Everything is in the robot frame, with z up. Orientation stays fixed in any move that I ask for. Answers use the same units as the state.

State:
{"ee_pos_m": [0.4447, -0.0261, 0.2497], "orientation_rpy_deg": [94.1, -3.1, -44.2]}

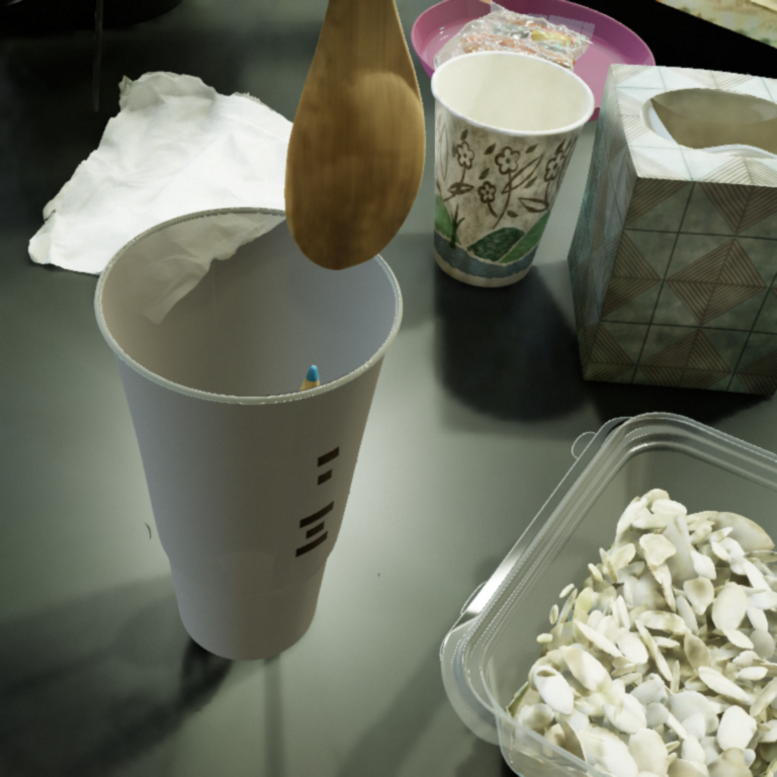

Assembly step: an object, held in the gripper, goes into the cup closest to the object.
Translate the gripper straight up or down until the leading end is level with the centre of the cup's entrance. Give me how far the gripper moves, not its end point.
[0.0000, 0.0000, -0.0029]
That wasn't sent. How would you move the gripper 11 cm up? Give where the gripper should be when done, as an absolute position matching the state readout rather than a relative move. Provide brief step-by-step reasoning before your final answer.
Now at [0.4447, -0.0261, 0.2497]
Move by [0.0000, 0.0000, 0.1100]
x: 0.4447 + 0.0000 = 0.4447
y: -0.0261 + 0.0000 = -0.0261
z: 0.2497 + 0.1100 = 0.3597
Answer: [0.4447, -0.0261, 0.3597]
